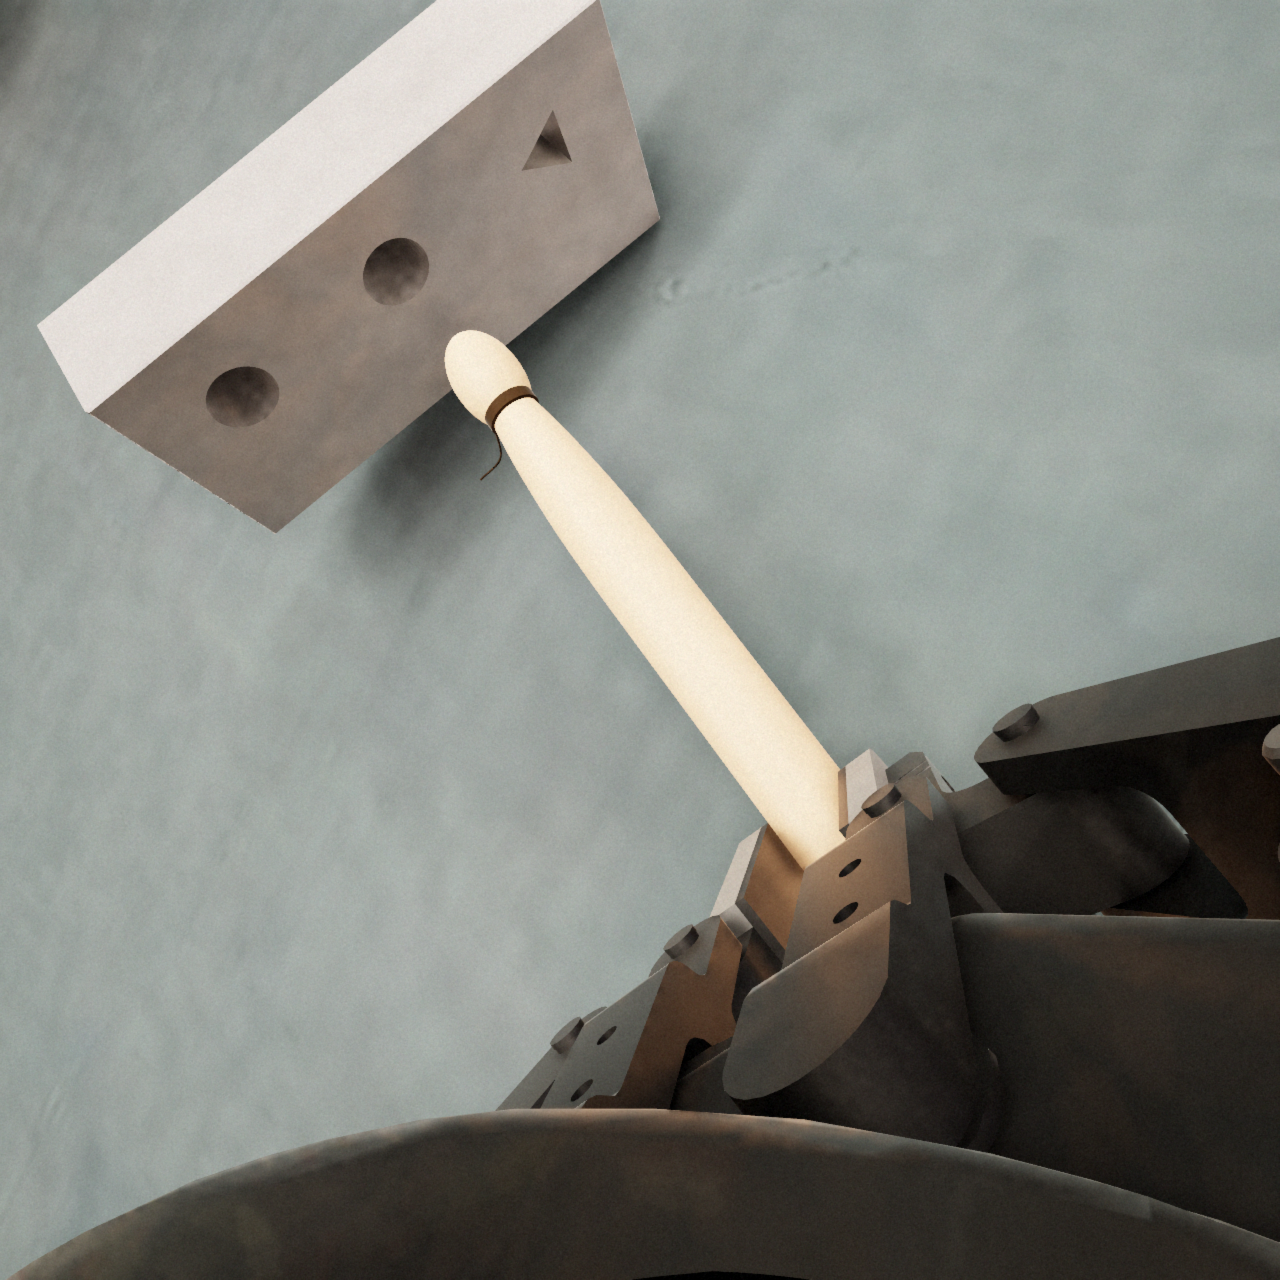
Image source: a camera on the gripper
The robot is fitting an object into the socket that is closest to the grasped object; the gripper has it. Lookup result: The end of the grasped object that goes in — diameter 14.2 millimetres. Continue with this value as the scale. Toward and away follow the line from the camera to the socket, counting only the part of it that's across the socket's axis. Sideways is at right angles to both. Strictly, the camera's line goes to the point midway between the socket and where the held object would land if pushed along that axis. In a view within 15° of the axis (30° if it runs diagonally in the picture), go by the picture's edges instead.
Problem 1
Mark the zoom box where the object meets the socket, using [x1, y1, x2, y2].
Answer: [330, 130, 680, 480]
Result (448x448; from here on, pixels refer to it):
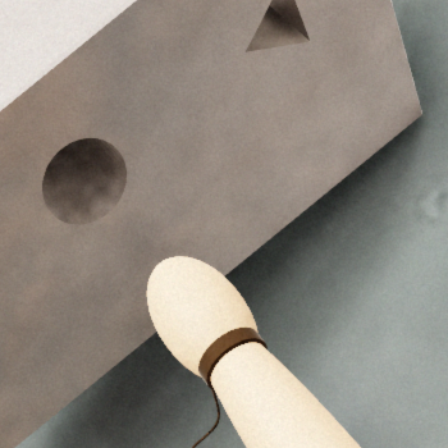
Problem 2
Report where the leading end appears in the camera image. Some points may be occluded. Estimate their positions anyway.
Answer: (163, 268)
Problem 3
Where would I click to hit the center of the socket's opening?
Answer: (85, 182)
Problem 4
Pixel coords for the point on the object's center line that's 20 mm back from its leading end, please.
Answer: (231, 357)
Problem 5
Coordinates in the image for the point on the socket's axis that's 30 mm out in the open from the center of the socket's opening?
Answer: (177, 287)
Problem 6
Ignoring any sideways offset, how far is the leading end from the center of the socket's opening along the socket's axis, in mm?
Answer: 23.2 mm
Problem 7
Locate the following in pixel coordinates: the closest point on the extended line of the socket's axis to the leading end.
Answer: (155, 262)
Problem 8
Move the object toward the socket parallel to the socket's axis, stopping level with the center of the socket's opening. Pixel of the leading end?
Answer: (93, 188)
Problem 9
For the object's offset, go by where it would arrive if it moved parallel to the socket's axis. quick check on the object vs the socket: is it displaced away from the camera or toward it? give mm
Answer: away from the camera, 2.0 mm
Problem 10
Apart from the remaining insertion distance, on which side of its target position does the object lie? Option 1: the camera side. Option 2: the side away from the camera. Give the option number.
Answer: 2
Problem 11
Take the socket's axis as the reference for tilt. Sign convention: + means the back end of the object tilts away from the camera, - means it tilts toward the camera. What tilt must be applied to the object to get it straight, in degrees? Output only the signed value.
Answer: -9
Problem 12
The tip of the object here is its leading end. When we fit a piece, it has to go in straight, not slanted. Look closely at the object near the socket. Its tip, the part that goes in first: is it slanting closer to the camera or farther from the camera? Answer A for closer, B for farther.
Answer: A
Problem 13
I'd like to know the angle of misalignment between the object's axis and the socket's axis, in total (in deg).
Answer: 10°
